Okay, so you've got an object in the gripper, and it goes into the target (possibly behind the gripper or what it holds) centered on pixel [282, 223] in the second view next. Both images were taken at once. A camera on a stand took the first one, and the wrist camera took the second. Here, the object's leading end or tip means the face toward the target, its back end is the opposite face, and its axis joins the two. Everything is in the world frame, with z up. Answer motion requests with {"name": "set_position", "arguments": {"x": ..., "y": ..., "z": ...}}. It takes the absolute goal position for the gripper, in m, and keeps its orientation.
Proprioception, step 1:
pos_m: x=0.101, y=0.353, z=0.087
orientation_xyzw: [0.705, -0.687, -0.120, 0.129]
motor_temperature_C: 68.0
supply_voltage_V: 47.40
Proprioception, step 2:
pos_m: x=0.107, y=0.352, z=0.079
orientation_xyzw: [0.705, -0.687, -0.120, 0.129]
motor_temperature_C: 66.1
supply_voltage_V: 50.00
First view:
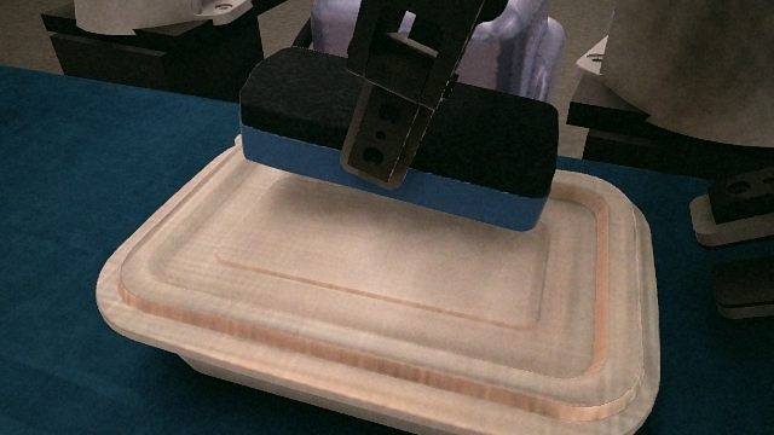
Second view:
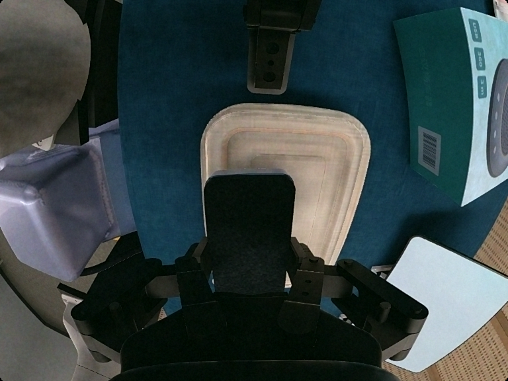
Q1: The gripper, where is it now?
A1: x=0.107, y=0.352, z=0.079
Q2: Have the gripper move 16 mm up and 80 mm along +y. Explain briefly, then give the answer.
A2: Now at x=0.107, y=0.352, z=0.079
Move by x=0.000, y=0.080, z=0.016
x: 0.107 + 0.000 = 0.107
y: 0.352 + 0.080 = 0.432
z: 0.079 + 0.016 = 0.095
Answer: {"name": "set_position", "arguments": {"x": 0.107, "y": 0.432, "z": 0.095}}
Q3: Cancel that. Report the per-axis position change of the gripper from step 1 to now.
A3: x=0.006, y=-0.001, z=-0.008
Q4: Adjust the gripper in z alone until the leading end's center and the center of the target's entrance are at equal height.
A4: {"name": "set_position", "arguments": {"x": 0.107, "y": 0.352, "z": 0.065}}
